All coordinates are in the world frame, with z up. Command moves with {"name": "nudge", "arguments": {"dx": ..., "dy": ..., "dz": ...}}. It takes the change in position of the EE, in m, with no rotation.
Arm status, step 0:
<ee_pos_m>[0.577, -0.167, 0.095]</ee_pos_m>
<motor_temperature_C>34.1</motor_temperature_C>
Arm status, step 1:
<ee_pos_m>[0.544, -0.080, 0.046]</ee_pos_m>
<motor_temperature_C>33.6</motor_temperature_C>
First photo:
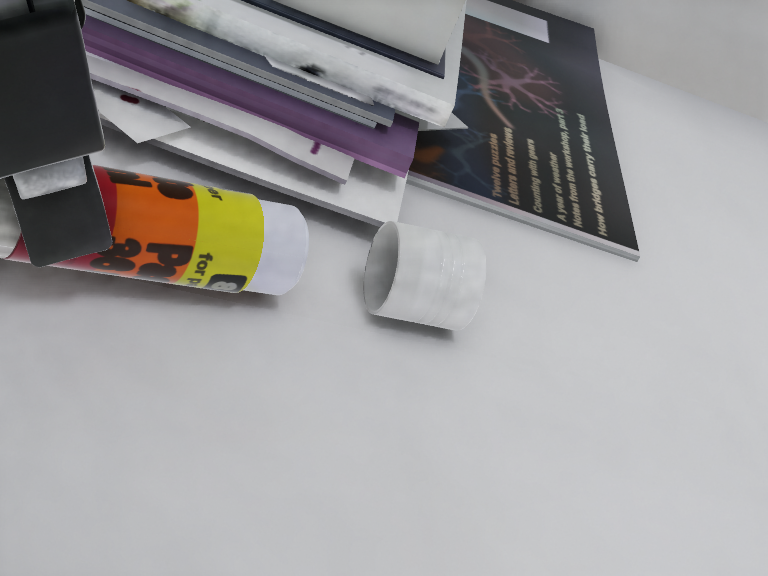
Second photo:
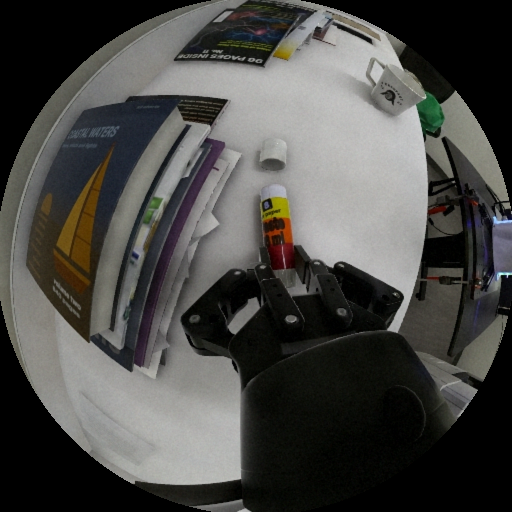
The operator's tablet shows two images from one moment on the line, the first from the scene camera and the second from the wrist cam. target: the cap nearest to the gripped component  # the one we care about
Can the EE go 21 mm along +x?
{"name": "nudge", "arguments": {"dx": 0.021, "dy": 0.000, "dz": 0.000}}
